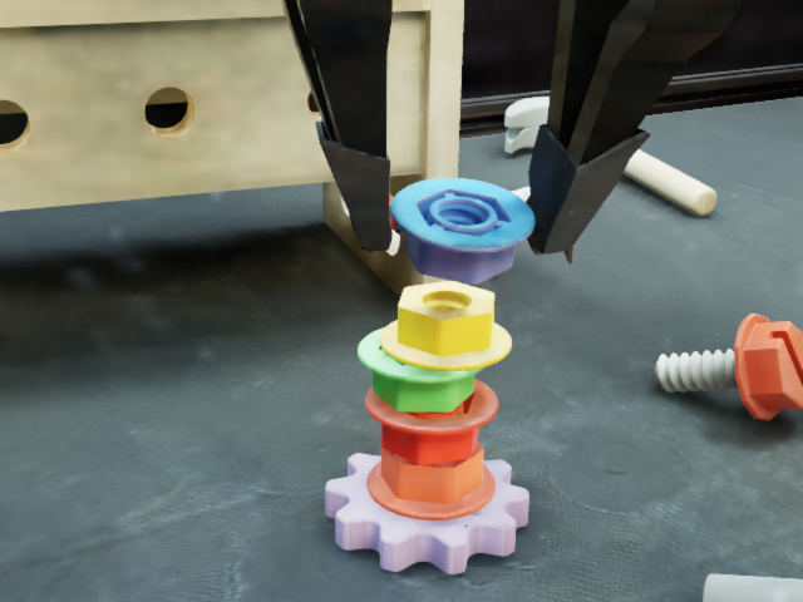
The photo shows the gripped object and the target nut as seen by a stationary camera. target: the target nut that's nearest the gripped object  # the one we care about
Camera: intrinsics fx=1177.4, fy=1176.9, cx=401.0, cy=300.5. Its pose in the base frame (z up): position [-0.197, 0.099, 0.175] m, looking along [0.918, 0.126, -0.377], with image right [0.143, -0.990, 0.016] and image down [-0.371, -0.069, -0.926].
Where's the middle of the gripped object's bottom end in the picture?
(457,255)

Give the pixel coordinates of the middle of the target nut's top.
(446,299)

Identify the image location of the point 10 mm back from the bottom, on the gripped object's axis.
(462,220)

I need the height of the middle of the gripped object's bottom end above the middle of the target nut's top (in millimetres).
15 mm

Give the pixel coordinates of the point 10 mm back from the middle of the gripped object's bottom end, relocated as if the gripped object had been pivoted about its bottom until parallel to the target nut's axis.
(458,216)

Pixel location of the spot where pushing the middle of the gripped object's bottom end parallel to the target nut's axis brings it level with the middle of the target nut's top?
(455,313)

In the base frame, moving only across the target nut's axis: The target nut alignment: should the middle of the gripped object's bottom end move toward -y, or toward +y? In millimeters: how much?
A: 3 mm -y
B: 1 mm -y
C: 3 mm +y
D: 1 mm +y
C

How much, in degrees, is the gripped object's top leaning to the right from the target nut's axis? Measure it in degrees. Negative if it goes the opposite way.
5

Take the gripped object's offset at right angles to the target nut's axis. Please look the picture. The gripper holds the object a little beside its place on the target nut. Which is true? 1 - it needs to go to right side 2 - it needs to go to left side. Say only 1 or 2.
2

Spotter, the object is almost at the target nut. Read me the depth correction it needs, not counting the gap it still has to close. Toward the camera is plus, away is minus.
-9 mm

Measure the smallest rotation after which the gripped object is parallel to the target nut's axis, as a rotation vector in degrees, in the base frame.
[-5, 10, 0]

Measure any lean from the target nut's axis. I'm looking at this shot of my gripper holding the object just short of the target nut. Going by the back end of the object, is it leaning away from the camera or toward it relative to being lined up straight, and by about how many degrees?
Toward the camera, 10°

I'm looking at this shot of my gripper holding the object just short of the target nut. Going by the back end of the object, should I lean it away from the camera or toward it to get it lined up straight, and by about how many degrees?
Away from the camera, 10°

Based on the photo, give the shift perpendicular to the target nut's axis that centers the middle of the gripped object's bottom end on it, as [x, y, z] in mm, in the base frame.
[9.1, 3.1, 0.0]

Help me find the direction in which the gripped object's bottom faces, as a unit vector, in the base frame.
[0.17, 0.10, -0.98]
